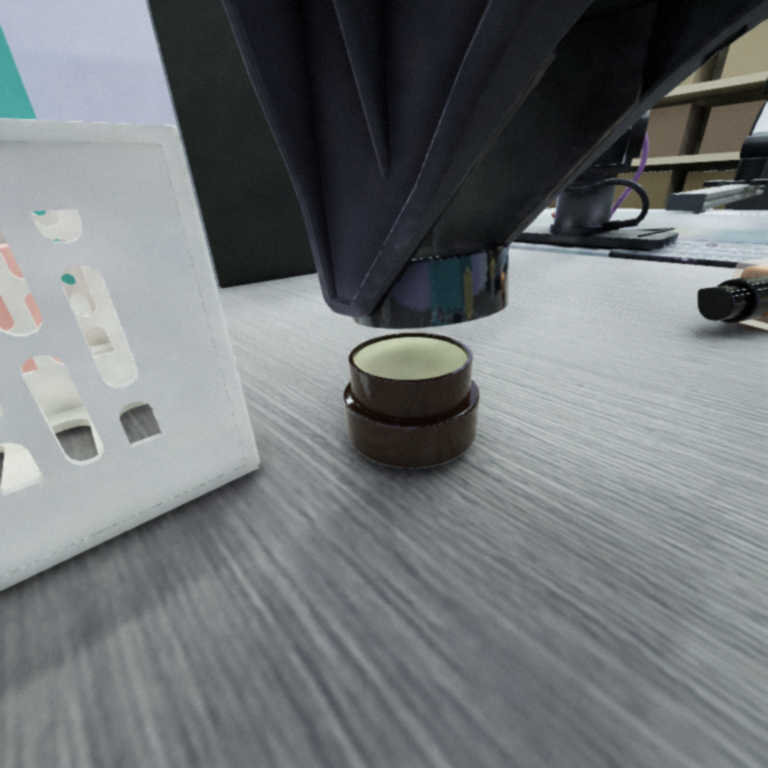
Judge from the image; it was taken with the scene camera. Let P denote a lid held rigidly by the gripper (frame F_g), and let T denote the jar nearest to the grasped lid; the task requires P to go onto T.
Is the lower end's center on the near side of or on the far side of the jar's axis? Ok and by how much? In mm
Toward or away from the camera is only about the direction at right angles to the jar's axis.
4 mm to the near side
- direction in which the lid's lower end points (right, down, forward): [0.12, 0.92, 0.38]
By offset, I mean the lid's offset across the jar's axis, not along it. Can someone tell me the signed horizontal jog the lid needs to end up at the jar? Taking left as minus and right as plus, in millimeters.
-6 mm
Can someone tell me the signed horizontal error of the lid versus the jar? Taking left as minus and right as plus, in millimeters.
+6 mm
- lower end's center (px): (428, 308)
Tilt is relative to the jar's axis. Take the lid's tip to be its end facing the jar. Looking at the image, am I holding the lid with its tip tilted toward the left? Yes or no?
No
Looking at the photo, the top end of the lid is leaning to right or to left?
left
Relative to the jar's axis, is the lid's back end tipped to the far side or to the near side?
far side
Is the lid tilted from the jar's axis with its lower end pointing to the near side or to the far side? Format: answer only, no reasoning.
near side
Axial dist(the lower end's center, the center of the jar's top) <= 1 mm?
no
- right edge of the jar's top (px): (473, 352)
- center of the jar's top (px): (409, 353)
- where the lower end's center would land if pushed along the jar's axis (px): (427, 358)
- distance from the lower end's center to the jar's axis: 7 mm
